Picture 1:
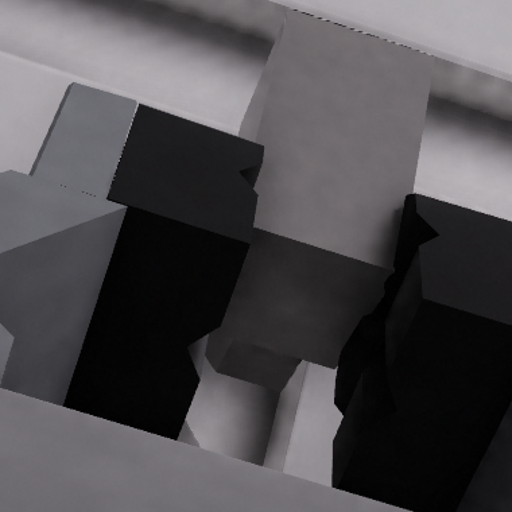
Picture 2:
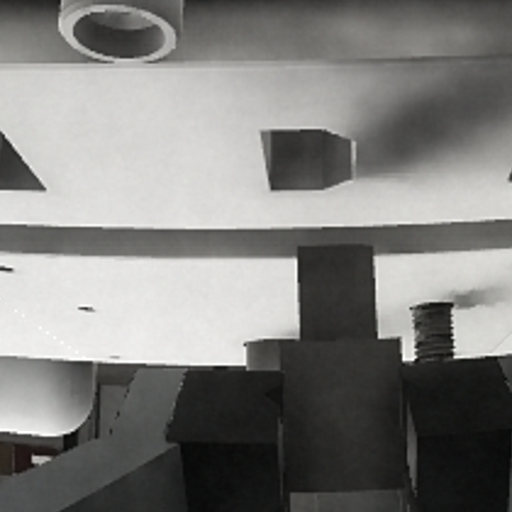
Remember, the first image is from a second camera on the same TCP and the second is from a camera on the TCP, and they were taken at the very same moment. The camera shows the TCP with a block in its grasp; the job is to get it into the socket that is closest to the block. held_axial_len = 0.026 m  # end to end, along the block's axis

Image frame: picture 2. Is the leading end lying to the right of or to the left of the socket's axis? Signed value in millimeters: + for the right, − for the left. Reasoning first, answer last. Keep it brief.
Leading end at x=334, y=253, socket at x=308, y=163
Gap along the axis ≈ 9.9 mm
Pushed straight in, it lands at x=332, y=173
Its miss has a component of 23.3 px to the right
Scale that way ≈ 8.62 px/mm
Offset = 23.3 / 8.62 = 2.7 mm
Answer: 2.7

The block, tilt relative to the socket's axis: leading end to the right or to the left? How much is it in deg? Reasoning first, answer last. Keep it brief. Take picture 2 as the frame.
Leading end at x=334, y=253
20 mm back along its center line: x=341, y=427
If it were straight, that would be at x=340, y=427
The difference has a component of 1.7 px to the right
At about 9.25 px/mm, that's 1.7 / 9.25 = 0.2 mm
Its rear end leans asin(0.2 / 20) = 1° that way, so its leading end points to the left
Answer: Left, 1°

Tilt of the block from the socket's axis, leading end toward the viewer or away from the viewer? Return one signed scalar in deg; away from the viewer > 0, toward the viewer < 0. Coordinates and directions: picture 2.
-10

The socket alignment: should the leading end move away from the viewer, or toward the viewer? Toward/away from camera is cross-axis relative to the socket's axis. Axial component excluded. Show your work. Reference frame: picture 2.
Picture 2: leading end at x=334, y=253, socket at x=308, y=163
Picture 1: leading end at x=256, y=298, socket at x=252, y=373
Let g be the gap along the axis, d the offset away from picture 2's camera, and s the offset to the right in picture 2
s ≈ 2.7 mm
In picture 2 it looks 10.4 mm out along the axis: 0.93 g + 0.37 d - 0.01 s = 10.4
In picture 1 it looks 5.5 mm out along the axis: 0.36 g + 0.87 d - 0.35 s = 5.5
Solving: g = 9.9 mm, d = 3.3 mm
Answer: Toward

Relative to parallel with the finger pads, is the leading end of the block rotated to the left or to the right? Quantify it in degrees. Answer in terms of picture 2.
0°

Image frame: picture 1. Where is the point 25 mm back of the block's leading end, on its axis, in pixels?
x=338, y=140

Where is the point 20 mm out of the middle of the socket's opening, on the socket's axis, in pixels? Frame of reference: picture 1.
x=305, y=304

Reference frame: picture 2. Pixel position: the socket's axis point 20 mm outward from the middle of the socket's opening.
x=312, y=335

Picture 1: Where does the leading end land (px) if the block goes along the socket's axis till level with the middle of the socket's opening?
x=233, y=332

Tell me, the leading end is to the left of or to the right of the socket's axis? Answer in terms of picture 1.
Left
